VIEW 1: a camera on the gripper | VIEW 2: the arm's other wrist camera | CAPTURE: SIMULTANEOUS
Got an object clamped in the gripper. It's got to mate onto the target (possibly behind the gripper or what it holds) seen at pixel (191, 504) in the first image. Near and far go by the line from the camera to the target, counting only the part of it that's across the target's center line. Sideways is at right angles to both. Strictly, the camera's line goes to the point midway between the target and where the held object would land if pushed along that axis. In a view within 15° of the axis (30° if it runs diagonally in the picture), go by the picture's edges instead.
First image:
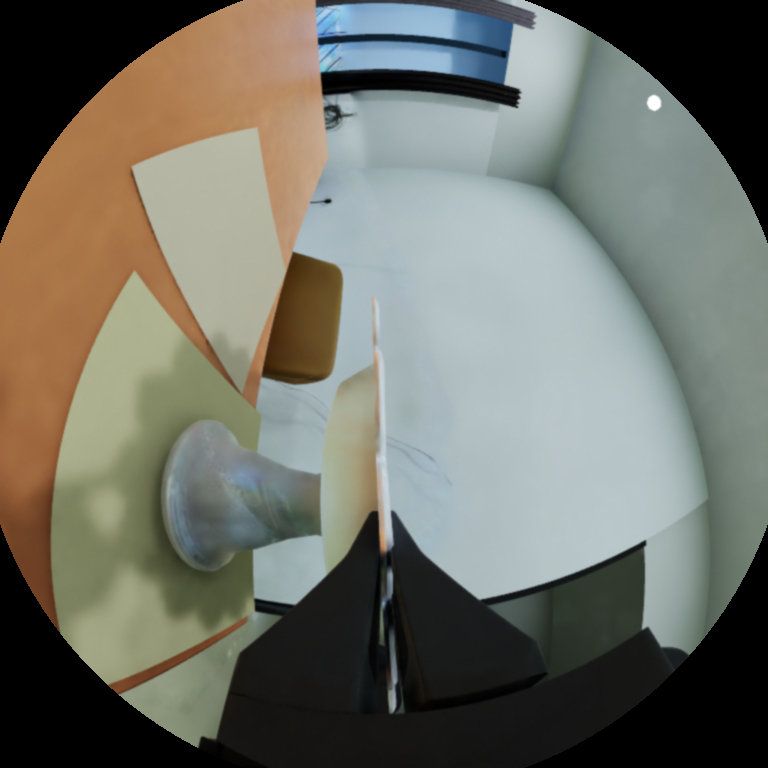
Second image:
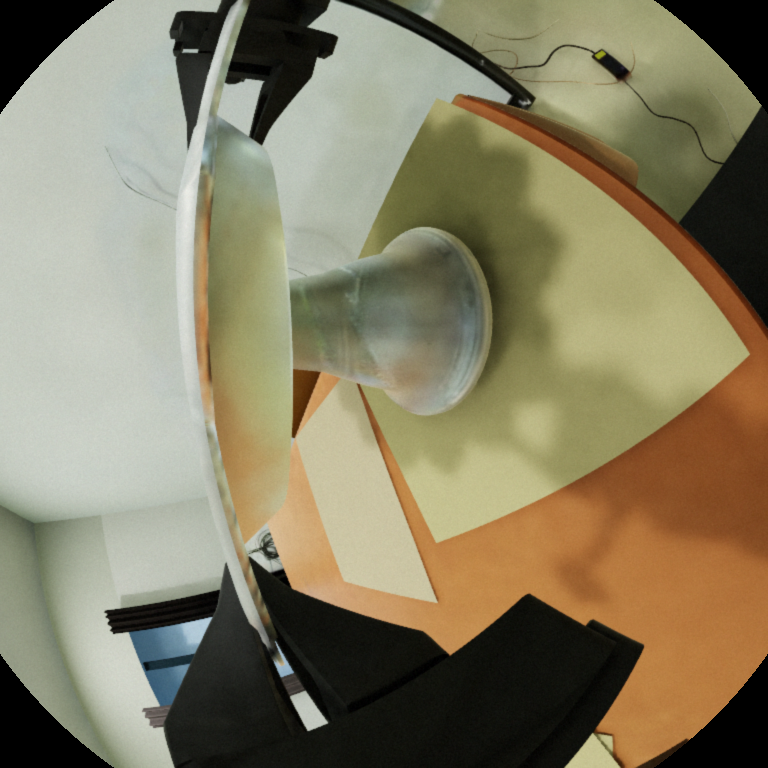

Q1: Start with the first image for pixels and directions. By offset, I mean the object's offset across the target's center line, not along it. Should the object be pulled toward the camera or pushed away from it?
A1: pulled
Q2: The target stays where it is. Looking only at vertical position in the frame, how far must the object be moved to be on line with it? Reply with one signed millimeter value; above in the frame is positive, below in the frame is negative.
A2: -11.4 mm
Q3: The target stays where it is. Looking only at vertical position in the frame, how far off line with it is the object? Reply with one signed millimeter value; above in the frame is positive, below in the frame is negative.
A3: +11.4 mm
